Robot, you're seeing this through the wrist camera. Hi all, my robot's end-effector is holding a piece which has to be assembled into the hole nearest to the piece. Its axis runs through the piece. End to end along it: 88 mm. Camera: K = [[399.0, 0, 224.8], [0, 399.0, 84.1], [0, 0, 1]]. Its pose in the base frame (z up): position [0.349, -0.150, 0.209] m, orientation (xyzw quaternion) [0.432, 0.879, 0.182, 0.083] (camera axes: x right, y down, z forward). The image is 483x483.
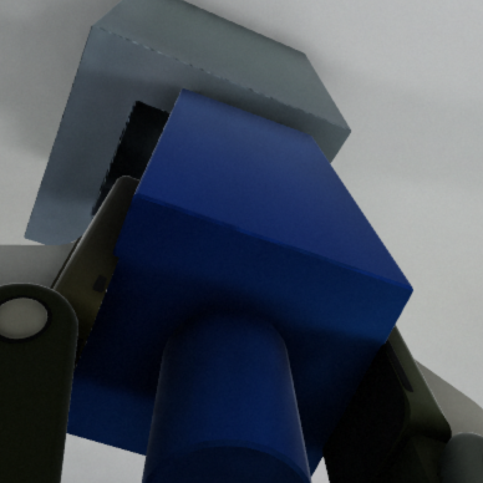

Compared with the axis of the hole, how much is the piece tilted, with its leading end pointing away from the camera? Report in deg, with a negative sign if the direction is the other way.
11
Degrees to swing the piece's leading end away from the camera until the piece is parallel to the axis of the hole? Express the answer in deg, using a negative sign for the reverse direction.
-11
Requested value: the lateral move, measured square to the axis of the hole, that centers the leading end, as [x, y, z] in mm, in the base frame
[17.8, -5.3, 0.0]
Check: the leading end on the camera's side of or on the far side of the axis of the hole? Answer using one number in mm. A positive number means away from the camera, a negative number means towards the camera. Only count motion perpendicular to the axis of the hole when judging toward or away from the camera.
-12.0
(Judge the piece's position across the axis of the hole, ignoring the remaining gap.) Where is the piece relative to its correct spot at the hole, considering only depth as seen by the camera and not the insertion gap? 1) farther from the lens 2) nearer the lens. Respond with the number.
2
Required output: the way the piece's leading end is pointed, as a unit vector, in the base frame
[0.15, 0.12, -0.98]
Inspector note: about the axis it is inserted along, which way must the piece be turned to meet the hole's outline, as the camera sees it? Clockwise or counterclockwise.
clockwise
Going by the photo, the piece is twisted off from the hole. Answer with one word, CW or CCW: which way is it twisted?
CCW
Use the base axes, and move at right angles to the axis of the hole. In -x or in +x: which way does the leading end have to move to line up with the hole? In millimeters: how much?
+x, 17.8 mm
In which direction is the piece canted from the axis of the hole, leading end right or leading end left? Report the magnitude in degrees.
right, 1 degree
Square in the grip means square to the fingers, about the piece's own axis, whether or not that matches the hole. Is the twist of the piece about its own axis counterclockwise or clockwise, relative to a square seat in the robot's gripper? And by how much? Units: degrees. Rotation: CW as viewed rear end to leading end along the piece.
counterclockwise, 1 degree
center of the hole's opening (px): [180, 186]
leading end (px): [223, 173]
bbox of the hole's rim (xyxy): [89, 100, 277, 257]
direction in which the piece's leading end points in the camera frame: [-0.01, -0.21, 0.98]
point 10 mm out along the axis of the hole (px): [177, 205]
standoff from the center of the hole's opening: 7.5 mm
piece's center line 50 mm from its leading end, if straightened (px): [224, 313]
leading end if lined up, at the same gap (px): [178, 200]
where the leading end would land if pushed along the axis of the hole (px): [223, 160]
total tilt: 11 degrees
